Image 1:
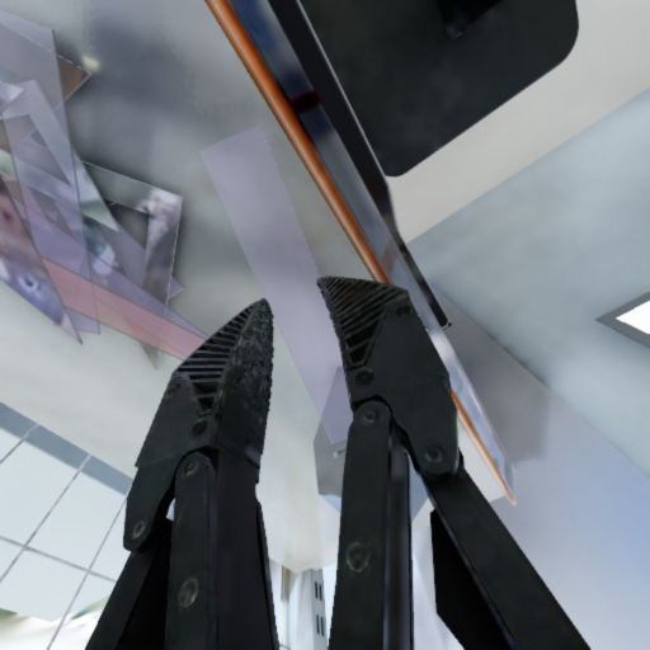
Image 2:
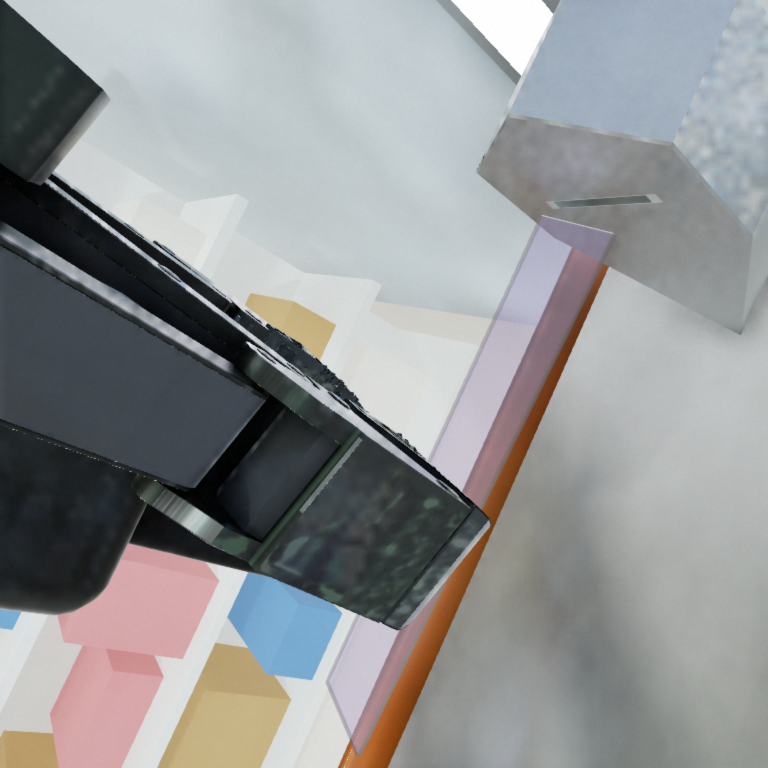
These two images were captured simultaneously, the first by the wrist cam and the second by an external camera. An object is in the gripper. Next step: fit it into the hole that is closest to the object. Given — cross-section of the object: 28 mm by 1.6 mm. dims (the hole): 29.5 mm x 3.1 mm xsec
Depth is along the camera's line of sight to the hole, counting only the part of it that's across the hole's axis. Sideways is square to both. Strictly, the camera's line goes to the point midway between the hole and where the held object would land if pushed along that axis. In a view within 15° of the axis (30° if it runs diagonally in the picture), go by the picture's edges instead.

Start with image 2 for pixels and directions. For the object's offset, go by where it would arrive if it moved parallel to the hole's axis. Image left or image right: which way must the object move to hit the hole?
Image right
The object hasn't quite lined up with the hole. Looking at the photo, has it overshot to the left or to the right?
It has overshot to the left.
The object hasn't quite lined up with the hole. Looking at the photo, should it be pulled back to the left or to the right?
It should be pulled back to the right.
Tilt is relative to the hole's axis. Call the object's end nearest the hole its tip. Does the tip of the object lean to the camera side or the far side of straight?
It leans to the camera side, by 16°.
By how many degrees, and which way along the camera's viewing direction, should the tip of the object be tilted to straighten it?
16° away from the camera
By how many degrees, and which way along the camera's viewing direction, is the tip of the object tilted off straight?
16° toward the camera
